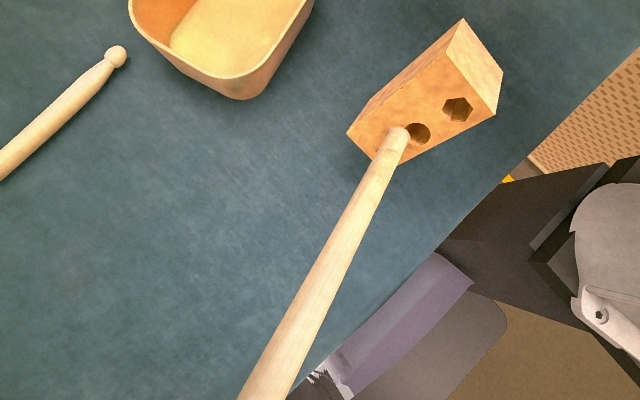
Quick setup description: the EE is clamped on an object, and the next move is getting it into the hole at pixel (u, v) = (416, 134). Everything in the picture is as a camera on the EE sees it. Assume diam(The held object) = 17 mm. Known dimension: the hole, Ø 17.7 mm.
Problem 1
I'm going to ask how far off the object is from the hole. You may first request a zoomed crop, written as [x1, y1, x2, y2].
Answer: [330, 110, 430, 210]
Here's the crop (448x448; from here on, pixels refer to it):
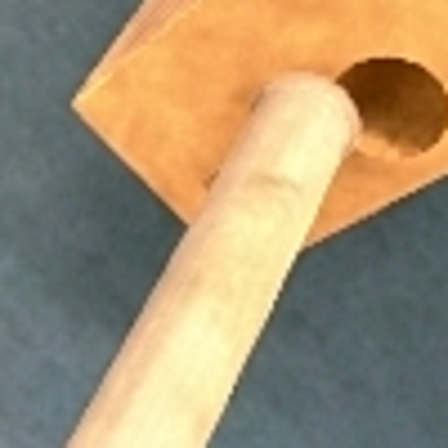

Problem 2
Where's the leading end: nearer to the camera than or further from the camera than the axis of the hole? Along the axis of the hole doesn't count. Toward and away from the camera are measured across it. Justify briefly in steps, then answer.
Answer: Leading end at (303, 121), hole at (388, 109)
Gap along the axis ≈ 1.8 mm
Pushed straight in, it lands at (307, 114)
Its miss has a component of 35.8 px further from the camera
Scale that way ≈ 5.63 px/mm
Offset = 35.8 / 5.63 = 6.4 mm
Answer: Further

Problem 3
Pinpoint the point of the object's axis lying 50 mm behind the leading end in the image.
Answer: (189, 339)

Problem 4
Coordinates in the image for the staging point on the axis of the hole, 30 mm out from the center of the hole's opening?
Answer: (330, 235)

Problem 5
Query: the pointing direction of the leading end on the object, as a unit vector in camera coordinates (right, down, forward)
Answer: [0.46, -0.70, 0.55]

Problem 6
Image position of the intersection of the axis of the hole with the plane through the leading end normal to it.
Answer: (384, 116)

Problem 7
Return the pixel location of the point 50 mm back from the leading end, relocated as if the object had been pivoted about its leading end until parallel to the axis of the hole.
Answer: (190, 339)

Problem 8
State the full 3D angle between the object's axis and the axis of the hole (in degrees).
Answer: 0°
